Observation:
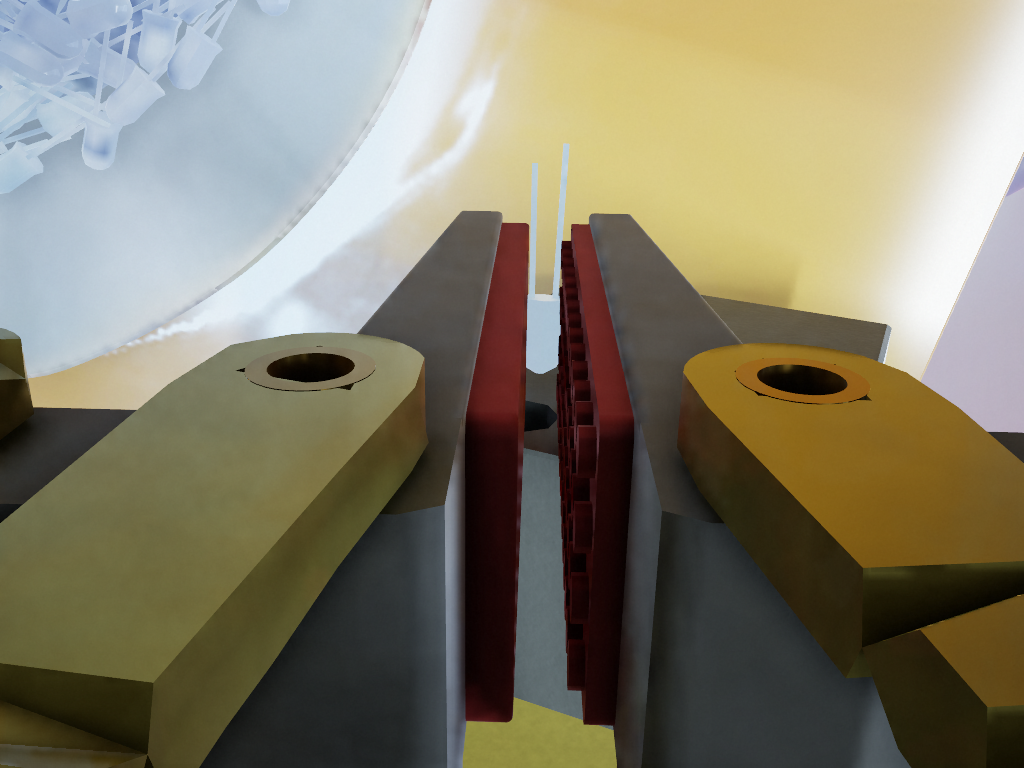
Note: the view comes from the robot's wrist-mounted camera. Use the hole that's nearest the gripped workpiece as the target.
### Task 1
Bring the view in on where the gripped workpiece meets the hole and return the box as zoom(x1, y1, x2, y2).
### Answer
zoom(250, 70, 770, 590)
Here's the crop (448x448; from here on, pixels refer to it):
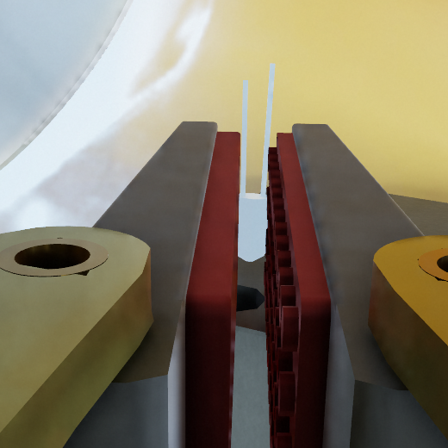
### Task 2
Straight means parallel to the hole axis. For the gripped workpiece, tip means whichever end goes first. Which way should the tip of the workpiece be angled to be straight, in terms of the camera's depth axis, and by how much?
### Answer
Away from the camera, 11°
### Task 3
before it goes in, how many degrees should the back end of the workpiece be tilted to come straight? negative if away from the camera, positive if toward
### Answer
+11°
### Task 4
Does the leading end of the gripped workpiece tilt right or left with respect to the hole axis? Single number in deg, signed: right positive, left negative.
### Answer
-1
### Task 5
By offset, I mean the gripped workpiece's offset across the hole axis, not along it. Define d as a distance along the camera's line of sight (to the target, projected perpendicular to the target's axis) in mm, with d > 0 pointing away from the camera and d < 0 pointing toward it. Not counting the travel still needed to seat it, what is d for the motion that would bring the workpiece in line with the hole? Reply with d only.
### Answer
6.4
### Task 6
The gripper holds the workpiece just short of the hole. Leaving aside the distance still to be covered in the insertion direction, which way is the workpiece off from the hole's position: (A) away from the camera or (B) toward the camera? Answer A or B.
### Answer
B
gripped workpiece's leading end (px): (249, 260)
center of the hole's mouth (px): (233, 297)
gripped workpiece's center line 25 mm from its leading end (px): (260, 64)
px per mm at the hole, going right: 7.0
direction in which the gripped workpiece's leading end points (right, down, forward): [-0.05, 0.97, 0.22]
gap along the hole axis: 8.4 mm
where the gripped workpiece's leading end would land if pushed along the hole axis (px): (246, 318)
